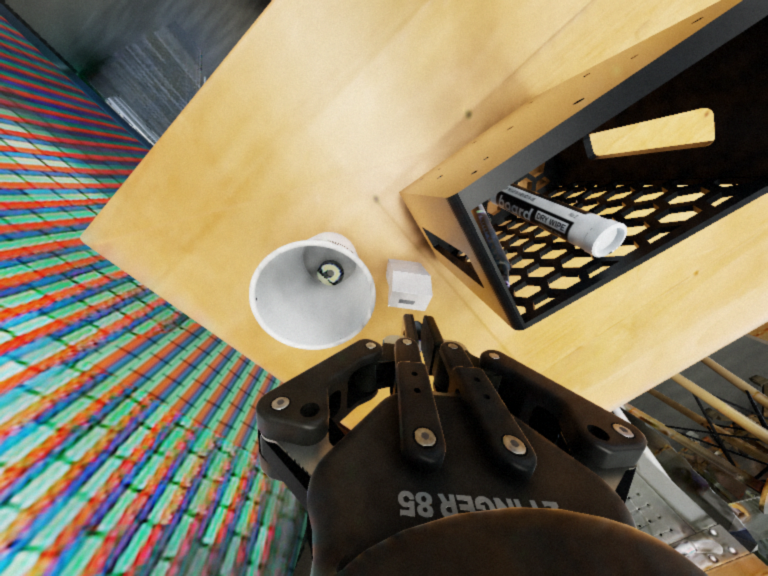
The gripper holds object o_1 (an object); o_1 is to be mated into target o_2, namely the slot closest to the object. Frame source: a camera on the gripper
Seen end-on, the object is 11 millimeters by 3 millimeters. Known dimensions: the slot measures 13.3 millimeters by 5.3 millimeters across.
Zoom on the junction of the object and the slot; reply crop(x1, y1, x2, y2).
crop(380, 260, 480, 360)
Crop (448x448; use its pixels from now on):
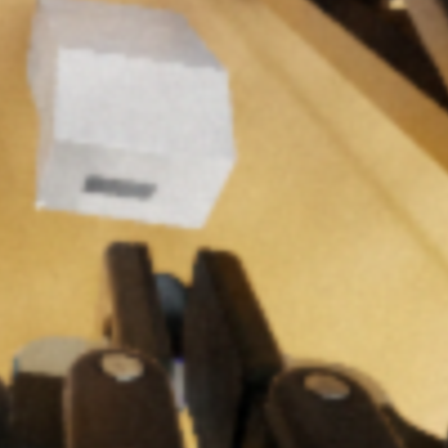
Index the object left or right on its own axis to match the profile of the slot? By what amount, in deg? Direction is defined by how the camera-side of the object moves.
Hard to tell from this view: probably between 4.0° right and 34.0° right. A closer look or another angle would help.
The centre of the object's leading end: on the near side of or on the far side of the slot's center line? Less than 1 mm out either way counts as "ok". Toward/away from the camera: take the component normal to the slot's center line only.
near side
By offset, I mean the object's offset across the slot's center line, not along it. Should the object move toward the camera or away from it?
away
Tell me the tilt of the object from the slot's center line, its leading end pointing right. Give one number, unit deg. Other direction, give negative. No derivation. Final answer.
3.7
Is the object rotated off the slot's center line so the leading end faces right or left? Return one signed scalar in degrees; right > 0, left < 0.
3.7
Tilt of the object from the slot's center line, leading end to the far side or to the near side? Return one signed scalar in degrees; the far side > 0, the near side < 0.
-4.4
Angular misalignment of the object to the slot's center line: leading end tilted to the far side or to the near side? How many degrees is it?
4.4° to the near side
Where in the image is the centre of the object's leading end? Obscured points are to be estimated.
(160, 275)
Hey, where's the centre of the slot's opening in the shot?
(119, 188)
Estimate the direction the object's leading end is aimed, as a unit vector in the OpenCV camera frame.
[0.11, -0.81, 0.58]
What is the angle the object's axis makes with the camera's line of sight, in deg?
61.8
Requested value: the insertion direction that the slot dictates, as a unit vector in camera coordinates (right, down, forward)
[0.05, -0.76, 0.65]
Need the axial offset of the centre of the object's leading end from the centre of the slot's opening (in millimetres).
26.1
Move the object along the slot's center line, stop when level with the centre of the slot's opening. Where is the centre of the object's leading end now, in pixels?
(155, 151)
